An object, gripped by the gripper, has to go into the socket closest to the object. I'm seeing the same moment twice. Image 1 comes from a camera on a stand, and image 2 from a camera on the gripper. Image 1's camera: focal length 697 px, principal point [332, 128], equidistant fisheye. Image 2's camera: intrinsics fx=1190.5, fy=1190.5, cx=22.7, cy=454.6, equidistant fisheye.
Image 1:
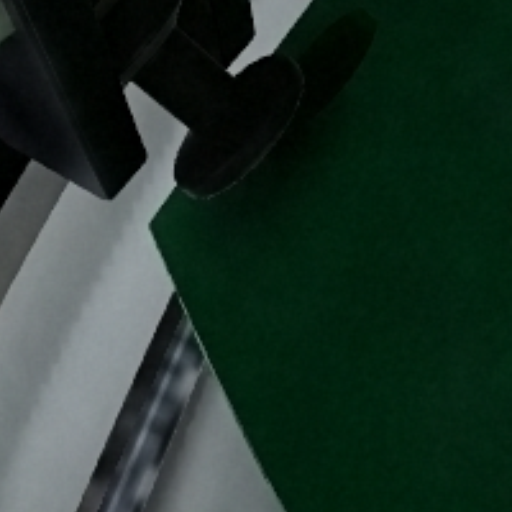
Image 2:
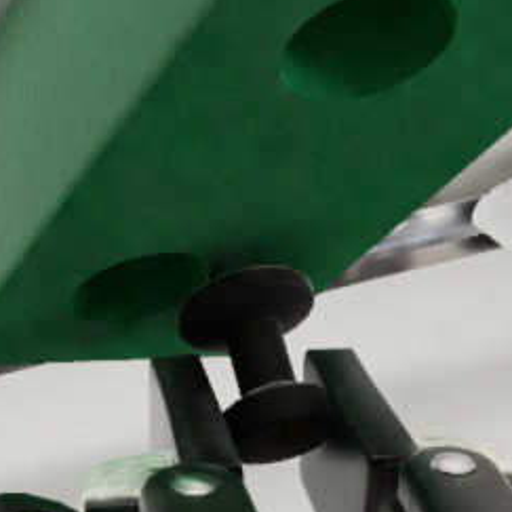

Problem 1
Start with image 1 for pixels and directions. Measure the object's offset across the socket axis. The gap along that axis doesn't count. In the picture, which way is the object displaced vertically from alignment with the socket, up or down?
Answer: Down
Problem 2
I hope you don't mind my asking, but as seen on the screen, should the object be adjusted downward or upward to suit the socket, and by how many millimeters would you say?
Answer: Upward, 12 mm
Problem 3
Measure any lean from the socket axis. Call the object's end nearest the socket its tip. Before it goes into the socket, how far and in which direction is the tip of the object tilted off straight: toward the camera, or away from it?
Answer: 2° away from the camera
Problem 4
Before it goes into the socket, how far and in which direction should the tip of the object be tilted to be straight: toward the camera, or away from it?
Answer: 2° toward the camera
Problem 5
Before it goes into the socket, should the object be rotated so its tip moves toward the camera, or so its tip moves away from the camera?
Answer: It should be rotated so its tip moves toward the camera.
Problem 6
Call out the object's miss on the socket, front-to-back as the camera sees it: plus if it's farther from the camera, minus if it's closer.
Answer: -7 mm
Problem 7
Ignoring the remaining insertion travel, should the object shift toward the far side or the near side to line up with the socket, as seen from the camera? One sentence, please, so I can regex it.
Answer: It should shift toward the far side.
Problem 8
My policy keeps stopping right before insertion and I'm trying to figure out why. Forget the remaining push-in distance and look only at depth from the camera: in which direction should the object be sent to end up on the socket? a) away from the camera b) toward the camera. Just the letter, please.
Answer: a
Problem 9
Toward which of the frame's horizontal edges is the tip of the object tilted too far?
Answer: Toward the bottom edge
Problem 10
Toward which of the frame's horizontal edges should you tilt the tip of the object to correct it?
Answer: Toward the top edge
